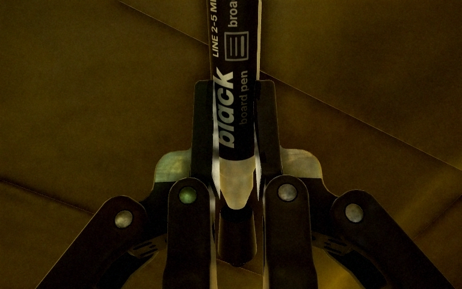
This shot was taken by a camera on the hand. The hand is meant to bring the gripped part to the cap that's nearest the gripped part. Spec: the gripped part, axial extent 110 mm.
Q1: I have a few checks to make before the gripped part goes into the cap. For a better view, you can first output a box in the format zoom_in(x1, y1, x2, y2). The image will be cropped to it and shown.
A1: zoom_in(150, 90, 310, 250)
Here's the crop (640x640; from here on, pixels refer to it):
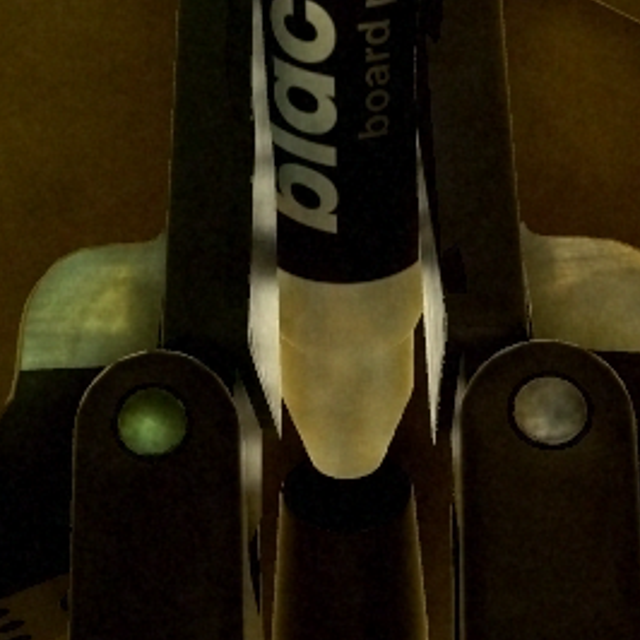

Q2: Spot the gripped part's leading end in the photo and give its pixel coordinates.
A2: (347, 455)

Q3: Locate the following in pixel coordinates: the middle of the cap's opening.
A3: (346, 490)

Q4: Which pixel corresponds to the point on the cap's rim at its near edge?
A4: (347, 534)

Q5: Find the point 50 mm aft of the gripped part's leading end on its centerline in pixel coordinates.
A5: (342, 44)

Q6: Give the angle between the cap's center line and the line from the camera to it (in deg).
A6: 50 degrees

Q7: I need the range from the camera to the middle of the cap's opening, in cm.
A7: 18.0 cm

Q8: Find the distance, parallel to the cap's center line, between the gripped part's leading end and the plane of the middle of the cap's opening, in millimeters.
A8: 7.1 mm

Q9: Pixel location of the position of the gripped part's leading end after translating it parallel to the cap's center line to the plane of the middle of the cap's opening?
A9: (348, 504)

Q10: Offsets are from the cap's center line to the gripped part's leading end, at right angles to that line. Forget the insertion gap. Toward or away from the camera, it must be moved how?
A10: Away from the camera

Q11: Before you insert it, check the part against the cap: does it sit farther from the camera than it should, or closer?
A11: Closer

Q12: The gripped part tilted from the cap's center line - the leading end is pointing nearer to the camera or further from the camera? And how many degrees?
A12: further, 1 degree
